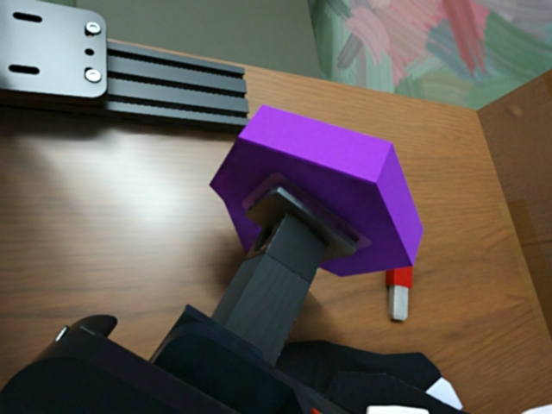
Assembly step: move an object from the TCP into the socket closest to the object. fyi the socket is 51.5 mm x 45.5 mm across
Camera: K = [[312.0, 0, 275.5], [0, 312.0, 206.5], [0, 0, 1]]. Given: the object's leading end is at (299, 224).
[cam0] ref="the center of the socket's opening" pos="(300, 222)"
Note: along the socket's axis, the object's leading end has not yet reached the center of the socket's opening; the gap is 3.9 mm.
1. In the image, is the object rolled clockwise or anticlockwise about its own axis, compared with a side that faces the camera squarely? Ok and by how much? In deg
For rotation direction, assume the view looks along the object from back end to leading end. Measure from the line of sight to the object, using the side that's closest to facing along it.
clockwise, 18 deg
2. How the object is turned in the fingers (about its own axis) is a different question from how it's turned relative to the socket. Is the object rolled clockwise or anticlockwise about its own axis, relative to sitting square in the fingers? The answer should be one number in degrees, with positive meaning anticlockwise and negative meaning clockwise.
-1
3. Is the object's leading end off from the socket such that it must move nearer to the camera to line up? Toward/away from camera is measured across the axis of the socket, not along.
no
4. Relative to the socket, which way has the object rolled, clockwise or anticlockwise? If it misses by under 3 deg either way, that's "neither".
neither
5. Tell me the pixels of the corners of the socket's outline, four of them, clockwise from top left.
(248, 207), (279, 179), (362, 240), (315, 254)
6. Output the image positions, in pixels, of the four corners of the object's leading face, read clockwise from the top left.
(247, 208), (279, 182), (361, 243), (314, 256)
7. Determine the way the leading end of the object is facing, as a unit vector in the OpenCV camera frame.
[0.45, -0.77, 0.46]
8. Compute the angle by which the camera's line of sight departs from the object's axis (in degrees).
64 deg
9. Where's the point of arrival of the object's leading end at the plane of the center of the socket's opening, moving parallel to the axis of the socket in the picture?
(302, 218)
